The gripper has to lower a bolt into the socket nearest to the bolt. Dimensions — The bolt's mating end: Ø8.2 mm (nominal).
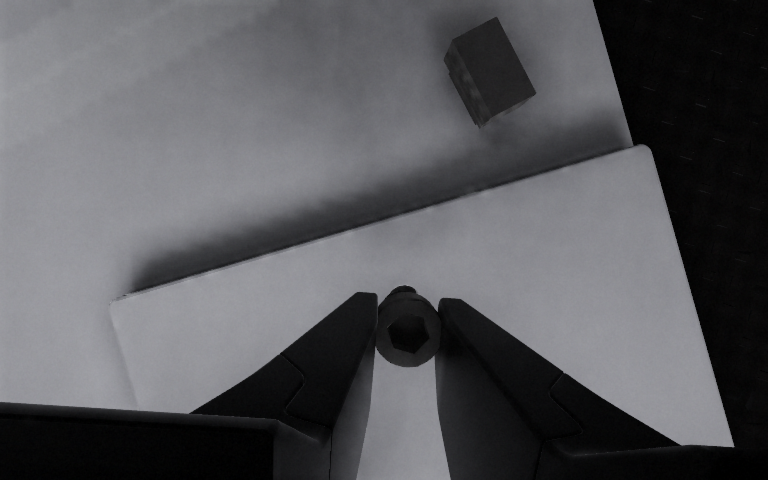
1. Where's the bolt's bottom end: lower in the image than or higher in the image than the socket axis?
higher
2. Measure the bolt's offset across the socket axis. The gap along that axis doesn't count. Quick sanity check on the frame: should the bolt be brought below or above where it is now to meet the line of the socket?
Below
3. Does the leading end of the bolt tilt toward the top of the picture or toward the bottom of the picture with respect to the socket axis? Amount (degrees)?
1° up
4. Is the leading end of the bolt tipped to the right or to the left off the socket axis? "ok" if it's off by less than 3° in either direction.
ok
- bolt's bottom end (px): (399, 307)
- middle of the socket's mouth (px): (404, 302)
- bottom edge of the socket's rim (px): (404, 319)
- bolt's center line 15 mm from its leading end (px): (403, 319)
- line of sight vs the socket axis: 8°
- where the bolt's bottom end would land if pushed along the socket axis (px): (395, 298)
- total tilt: 1°
